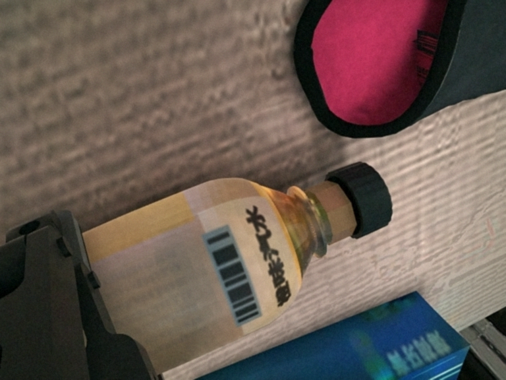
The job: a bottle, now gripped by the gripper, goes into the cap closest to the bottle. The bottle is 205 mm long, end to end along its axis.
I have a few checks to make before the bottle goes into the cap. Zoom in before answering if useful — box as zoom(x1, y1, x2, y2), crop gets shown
zoom(110, 70, 400, 360)
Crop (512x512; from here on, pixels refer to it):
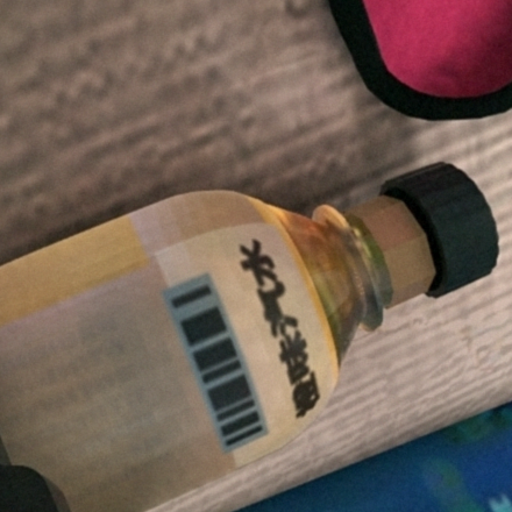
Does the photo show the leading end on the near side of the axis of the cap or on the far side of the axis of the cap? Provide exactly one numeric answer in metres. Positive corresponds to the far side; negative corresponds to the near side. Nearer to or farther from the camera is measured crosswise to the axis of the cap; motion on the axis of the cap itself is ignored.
0.0024
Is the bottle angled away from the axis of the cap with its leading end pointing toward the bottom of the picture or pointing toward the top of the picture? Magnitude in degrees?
Up, 1.1°
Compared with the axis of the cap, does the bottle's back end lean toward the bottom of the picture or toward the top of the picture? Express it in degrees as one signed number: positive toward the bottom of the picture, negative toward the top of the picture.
1.1
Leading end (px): [404, 242]
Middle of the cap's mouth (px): [410, 238]
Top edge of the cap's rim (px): [388, 187]
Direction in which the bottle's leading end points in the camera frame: [0.91, -0.36, 0.21]
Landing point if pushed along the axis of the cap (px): [407, 241]
